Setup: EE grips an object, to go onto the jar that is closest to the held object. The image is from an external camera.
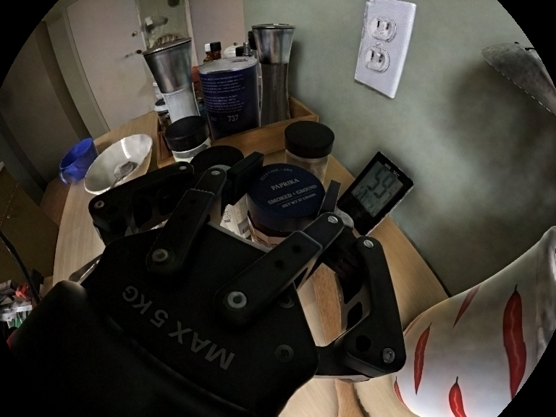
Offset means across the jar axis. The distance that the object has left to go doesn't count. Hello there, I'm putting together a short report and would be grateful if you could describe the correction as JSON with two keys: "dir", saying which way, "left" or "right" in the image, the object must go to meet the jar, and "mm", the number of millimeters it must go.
{"dir": "left", "mm": 2.9}
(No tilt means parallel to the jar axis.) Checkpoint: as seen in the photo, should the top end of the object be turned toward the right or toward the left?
left
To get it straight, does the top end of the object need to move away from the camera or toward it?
Toward
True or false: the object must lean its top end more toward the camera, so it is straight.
True
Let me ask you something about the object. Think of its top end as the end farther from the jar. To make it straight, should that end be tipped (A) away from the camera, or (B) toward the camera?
B
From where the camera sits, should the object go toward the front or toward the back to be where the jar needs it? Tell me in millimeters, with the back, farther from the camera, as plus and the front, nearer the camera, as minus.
-2.7 mm
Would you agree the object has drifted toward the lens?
No
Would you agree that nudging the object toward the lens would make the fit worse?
No
